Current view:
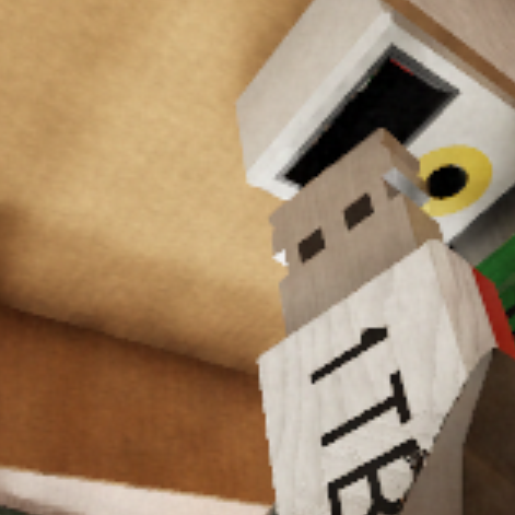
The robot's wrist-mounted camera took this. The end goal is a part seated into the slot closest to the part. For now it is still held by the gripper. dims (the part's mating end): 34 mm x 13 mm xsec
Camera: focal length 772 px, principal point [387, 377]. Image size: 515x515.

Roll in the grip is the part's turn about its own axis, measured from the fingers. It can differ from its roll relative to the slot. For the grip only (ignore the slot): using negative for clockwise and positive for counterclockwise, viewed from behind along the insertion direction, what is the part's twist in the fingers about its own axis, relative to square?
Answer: -10°
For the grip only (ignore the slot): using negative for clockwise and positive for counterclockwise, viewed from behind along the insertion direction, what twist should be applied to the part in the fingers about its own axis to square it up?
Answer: 10°
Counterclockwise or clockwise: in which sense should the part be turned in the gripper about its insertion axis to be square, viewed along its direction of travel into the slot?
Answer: Counterclockwise
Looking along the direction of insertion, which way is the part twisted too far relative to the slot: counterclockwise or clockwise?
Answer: clockwise
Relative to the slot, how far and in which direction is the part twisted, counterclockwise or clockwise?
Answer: It's twisted 10° clockwise.
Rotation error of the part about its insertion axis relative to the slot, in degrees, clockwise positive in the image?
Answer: +10
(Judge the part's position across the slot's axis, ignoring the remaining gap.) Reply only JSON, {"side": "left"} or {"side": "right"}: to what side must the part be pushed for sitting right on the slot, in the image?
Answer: {"side": "right"}
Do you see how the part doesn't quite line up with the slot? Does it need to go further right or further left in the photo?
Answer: It needs to go further right.
